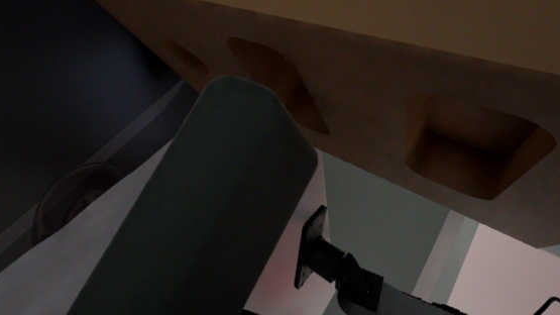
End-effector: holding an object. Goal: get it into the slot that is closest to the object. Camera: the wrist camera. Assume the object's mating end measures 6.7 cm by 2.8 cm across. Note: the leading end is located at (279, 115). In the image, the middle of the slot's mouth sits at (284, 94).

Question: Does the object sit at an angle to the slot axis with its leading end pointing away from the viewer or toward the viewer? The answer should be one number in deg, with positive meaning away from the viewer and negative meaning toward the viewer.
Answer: 0

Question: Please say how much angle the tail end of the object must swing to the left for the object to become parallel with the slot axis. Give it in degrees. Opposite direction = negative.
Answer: +1

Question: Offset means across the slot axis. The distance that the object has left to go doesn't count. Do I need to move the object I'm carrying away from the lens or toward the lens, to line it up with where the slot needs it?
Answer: I need to move it away from the lens.

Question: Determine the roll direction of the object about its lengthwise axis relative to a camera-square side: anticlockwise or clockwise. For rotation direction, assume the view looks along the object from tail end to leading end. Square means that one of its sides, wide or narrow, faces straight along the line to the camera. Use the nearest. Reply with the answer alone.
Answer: anticlockwise
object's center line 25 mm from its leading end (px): (247, 172)
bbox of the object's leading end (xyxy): [225, 67, 319, 150]
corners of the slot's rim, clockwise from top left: (216, 31), (288, 51), (333, 139), (282, 117)
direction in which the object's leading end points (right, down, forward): [0.49, -0.86, 0.15]
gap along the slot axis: 10 mm
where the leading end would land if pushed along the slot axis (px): (292, 94)
